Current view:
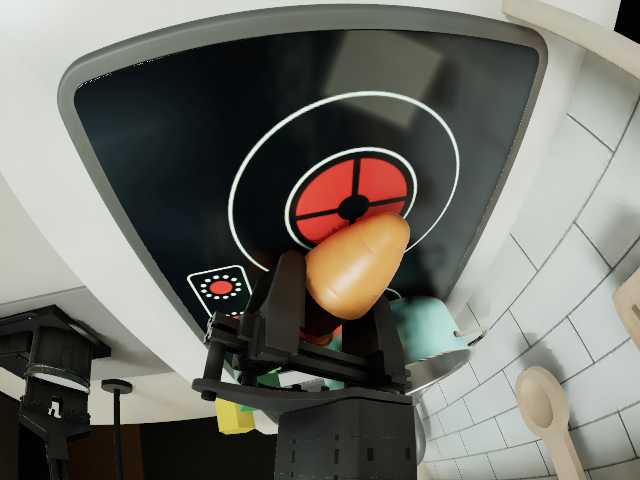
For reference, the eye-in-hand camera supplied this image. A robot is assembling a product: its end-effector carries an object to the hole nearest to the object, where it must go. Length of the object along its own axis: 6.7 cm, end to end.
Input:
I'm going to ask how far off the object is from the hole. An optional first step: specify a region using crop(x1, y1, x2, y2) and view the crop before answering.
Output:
crop(260, 170, 460, 370)
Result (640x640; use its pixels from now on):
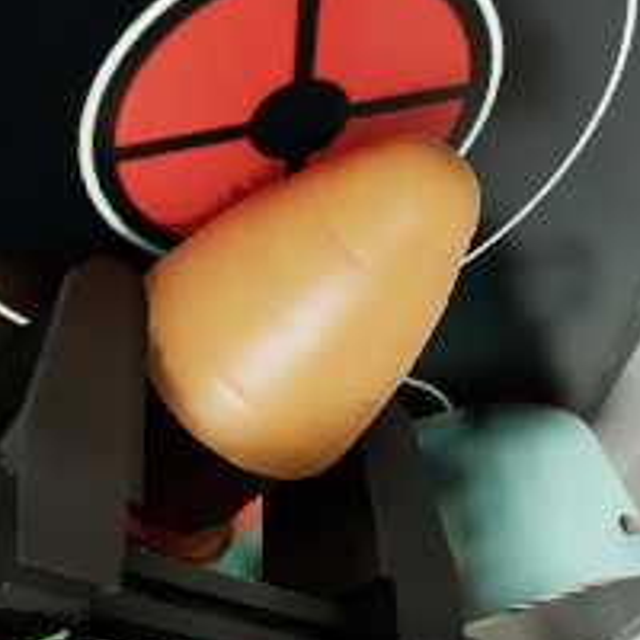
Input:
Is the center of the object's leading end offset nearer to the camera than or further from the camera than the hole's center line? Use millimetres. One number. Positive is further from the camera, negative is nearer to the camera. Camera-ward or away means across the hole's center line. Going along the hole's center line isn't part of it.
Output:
-1.9
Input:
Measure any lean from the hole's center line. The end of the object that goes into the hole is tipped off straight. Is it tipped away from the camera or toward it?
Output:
away
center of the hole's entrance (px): (153, 465)
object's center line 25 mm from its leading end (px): (255, 355)
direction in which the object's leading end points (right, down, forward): [-0.56, 0.63, 0.53]
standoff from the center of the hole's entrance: 4.7 mm
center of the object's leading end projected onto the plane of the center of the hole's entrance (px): (139, 459)
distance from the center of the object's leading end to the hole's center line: 2.8 mm
